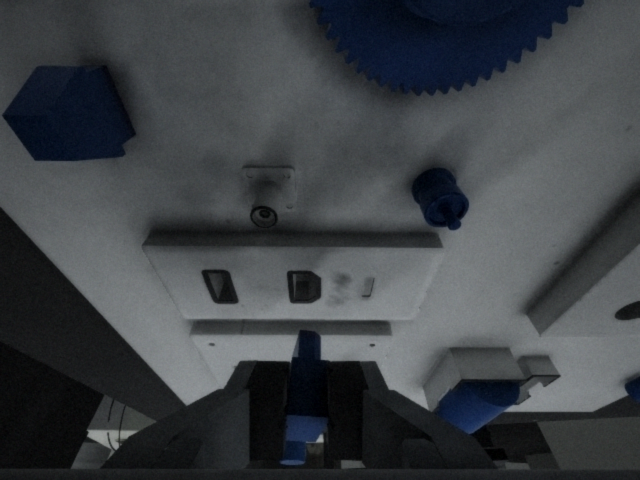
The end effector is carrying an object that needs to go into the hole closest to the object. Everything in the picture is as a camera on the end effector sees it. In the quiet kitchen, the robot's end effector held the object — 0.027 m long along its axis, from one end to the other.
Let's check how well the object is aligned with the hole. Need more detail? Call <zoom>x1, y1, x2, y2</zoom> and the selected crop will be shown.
<zoom>150, 220, 410, 480</zoom>
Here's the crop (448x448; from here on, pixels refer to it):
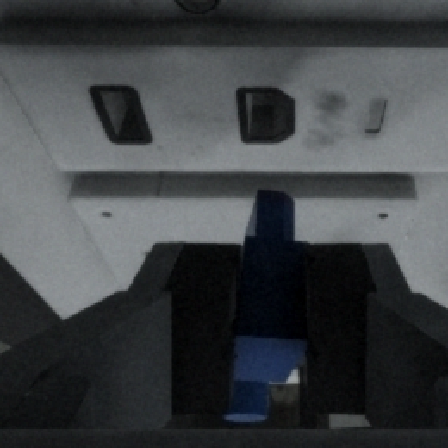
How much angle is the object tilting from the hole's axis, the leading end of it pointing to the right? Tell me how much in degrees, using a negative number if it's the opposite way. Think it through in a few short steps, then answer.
Leading end at [269, 214]
20 mm back along its center line: [265, 316]
If it were straight, that would be at [265, 319]
The difference has a component of 0.4 px to the left
At about 5.53 px/mm, that's 0.4 / 5.53 = 0.1 mm
Its rear end leans asin(0.1 / 20) = 0° that way
Answer: 0
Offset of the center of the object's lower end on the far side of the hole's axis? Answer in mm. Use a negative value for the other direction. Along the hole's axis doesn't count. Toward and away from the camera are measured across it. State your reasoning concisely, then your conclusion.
Leading end at [269, 214], hole at [266, 117]
Gap along the axis ≈ 26.1 mm
Pushed straight in, it lands at [273, 116]
Its miss has a component of 1.1 px nearer to the camera
Scale that way ≈ 2.45 px/mm
Offset = 1.1 / 2.45 = 0.4 mm
Answer: -0.4
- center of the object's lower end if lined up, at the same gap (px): [261, 215]
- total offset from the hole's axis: 1.8 mm
